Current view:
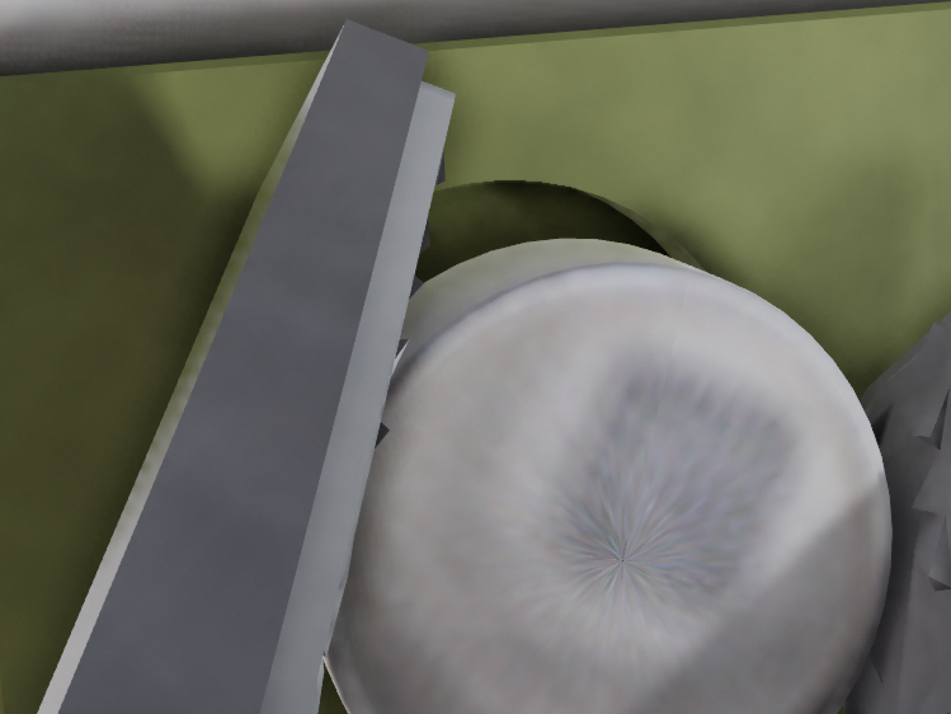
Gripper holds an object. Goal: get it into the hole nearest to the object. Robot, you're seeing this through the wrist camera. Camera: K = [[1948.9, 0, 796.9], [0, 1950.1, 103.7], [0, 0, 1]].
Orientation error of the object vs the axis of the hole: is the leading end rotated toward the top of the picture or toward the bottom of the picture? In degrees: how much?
0°
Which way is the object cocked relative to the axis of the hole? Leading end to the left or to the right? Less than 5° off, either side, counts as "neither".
neither
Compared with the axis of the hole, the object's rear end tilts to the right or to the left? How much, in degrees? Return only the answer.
1° right
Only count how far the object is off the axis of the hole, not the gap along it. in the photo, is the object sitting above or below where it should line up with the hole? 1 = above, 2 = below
2
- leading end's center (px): (562, 503)
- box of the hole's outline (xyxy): [229, 180, 761, 711]
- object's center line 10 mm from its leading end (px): (604, 543)
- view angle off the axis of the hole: 15°
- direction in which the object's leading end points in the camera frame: [-0.33, -0.01, 0.94]
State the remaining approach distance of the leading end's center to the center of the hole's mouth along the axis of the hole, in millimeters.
Hard to tell from nearly end-on: roughly 2 to 15 mm. A side view would settle it.
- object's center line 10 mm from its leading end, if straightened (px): (600, 544)
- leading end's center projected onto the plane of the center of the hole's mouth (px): (531, 469)
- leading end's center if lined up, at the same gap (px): (536, 479)
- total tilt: 1°
